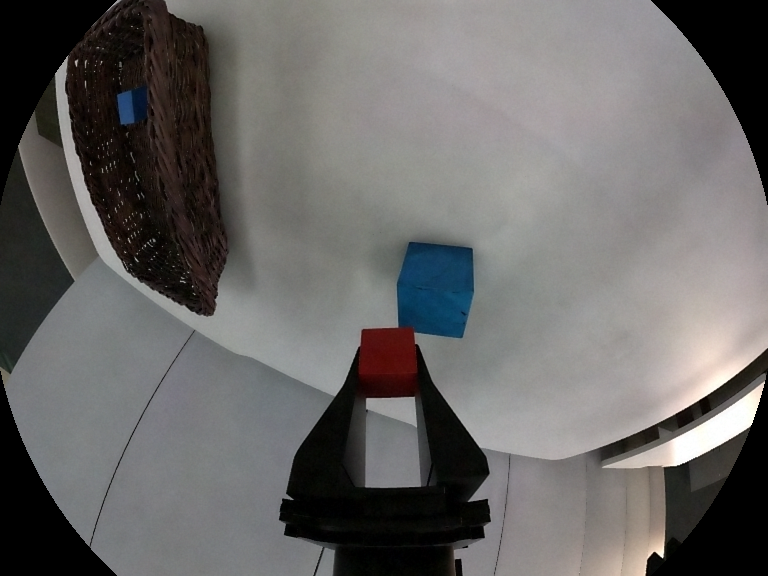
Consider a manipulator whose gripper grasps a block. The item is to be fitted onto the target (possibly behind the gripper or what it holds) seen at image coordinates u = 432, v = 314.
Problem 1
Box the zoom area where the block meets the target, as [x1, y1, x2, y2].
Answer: [280, 220, 540, 480]
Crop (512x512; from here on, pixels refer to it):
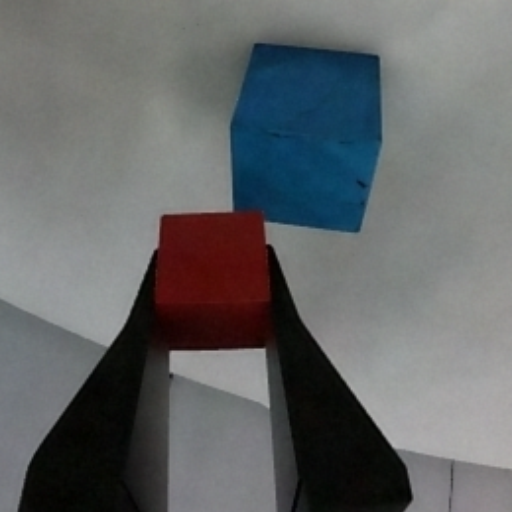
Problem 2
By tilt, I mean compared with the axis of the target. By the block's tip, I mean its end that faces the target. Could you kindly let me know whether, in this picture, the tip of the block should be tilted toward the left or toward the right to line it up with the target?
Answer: The tip should be tilted toward the right.
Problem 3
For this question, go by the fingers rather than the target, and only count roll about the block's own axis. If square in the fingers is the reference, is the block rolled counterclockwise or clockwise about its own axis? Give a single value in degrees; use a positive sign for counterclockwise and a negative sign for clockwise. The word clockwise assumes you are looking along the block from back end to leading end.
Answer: -0.5
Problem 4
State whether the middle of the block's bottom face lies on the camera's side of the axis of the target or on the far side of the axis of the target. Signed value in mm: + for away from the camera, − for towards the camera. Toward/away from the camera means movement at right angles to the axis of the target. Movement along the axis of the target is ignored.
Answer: -7.5
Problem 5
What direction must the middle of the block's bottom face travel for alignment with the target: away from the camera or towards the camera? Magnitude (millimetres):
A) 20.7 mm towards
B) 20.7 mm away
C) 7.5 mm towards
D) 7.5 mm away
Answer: D
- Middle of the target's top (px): (300,185)
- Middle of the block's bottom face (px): (214,242)
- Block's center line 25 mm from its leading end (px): (215,317)
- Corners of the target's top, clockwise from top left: (228,124), (383,142), (360,235), (232,218)
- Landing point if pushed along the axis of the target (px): (237,157)
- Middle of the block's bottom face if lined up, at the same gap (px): (286,271)
